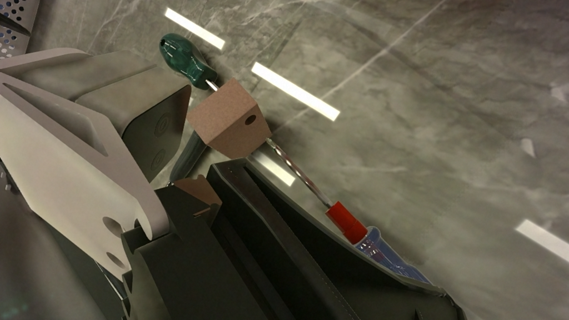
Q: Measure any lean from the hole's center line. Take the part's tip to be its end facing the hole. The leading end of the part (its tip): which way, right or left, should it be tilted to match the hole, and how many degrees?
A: Right, 2°
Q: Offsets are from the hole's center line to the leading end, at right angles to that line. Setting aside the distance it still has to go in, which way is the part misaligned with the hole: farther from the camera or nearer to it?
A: Nearer
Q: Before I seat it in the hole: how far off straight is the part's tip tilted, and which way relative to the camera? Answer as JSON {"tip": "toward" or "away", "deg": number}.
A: {"tip": "away", "deg": 2}
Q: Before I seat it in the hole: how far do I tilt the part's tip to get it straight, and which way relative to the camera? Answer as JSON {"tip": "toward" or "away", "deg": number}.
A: {"tip": "toward", "deg": 2}
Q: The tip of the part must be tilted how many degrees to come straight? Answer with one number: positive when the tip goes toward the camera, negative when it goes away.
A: +2°
